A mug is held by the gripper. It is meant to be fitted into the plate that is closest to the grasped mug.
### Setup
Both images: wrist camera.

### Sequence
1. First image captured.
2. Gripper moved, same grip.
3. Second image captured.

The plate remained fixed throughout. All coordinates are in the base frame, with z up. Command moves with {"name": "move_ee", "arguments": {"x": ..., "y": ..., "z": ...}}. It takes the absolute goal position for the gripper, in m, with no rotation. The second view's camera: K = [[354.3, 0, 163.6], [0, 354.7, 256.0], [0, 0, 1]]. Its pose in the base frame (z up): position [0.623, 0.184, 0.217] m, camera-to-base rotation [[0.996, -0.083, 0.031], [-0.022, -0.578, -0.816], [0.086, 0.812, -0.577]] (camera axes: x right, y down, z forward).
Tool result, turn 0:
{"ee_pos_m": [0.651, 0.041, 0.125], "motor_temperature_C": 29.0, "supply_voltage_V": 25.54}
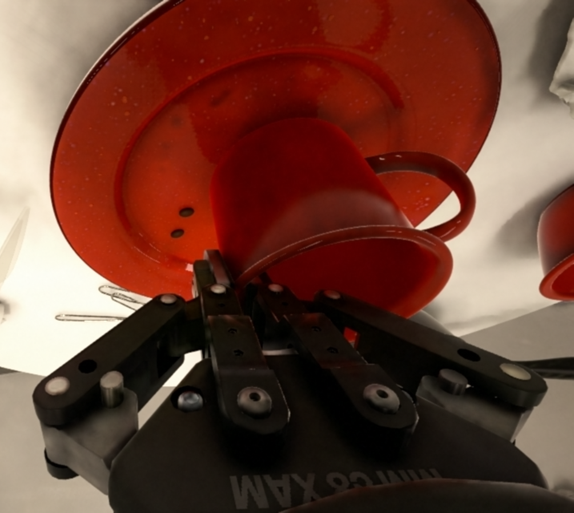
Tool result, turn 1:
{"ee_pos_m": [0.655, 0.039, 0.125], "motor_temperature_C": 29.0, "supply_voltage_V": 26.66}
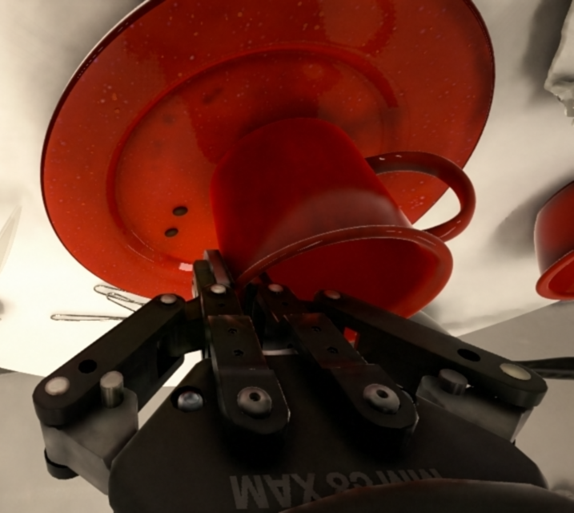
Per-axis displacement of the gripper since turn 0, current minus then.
[0.004, -0.002, 0.000]

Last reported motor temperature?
29.0 C
